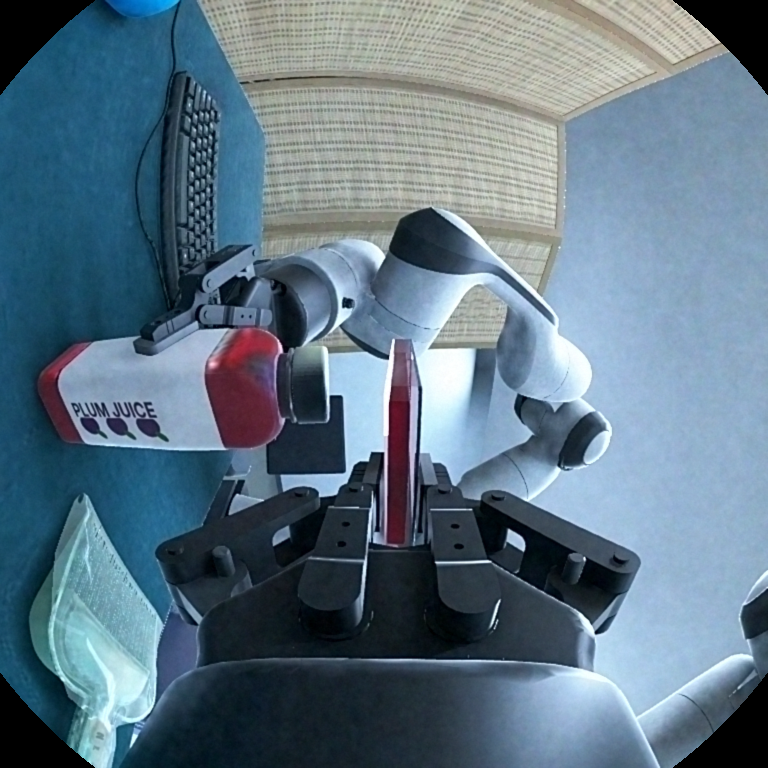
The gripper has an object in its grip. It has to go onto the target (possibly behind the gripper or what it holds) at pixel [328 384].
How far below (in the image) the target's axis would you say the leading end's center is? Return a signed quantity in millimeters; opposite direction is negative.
26
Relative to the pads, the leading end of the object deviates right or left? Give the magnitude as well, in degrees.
Left, 90 deg
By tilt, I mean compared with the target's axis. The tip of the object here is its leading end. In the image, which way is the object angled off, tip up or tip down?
Tip up
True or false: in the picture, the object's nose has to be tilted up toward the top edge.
False
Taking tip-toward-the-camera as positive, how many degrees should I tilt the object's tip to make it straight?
11 degrees
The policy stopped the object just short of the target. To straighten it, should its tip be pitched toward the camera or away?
Its tip should be pitched toward the camera.
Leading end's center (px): (389, 427)
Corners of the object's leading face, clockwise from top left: (393, 338), (392, 445), (383, 562), (384, 387)
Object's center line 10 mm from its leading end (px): (407, 428)
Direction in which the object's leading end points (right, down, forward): [-1.00, -0.02, 0.05]
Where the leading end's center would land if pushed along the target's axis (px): (329, 430)
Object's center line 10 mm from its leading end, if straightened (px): (406, 427)
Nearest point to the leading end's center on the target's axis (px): (389, 383)
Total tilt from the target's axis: 11 deg
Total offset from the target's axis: 26 mm
